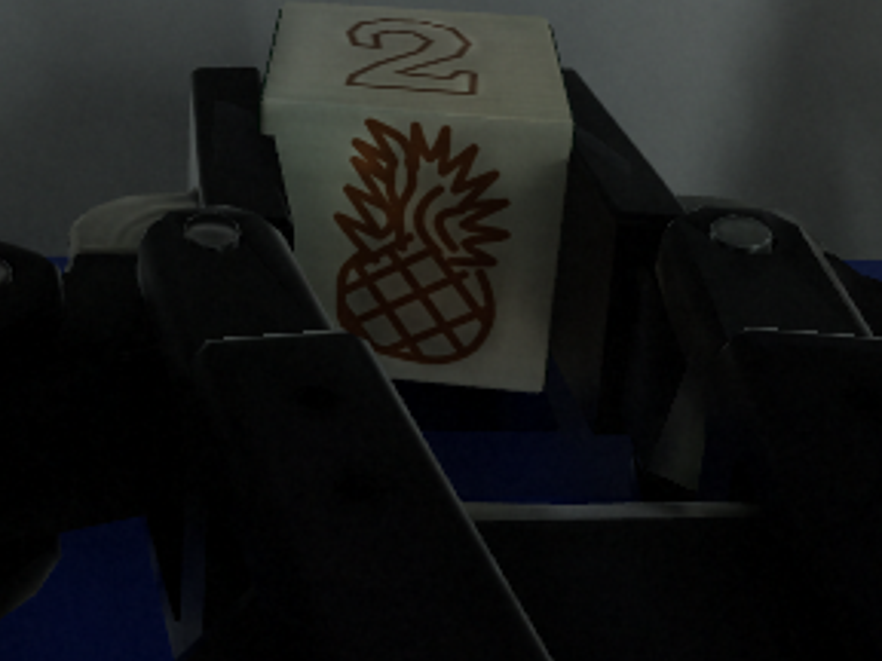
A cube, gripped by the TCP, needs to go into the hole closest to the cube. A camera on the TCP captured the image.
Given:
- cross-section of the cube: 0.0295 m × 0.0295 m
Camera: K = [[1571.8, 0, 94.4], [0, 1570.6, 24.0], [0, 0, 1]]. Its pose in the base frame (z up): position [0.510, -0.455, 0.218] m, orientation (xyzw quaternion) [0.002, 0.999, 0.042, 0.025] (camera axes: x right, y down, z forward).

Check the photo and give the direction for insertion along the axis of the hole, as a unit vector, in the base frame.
[0.00, 0.96, -0.27]
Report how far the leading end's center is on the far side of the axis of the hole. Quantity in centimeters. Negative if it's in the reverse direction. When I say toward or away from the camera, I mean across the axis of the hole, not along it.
-0.25
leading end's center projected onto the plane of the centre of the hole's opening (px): x=392, y=362
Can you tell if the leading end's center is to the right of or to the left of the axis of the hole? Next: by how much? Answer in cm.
0.01 cm right
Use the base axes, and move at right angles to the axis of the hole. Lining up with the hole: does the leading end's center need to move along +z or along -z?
-z
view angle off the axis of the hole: 58 deg
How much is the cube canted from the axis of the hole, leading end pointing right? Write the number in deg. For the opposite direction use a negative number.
-1
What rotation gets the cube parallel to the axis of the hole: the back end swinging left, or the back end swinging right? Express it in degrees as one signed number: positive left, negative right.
1
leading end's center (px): x=395, y=306
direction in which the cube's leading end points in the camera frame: [0.00, 0.94, 0.35]
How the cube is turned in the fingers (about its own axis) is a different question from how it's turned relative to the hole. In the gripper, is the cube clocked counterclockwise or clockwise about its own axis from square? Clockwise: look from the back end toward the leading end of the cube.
clockwise
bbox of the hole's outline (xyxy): [249, 282, 561, 432]
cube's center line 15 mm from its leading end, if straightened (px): x=402, y=182
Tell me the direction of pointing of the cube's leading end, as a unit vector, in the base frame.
[0.02, 0.96, -0.27]
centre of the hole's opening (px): x=391, y=350
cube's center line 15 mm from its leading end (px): x=404, y=182
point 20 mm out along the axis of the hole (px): x=400, y=189
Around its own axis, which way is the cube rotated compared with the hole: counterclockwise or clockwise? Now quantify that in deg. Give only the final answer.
8 deg clockwise
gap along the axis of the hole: 0.71 cm
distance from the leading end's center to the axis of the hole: 0.25 cm
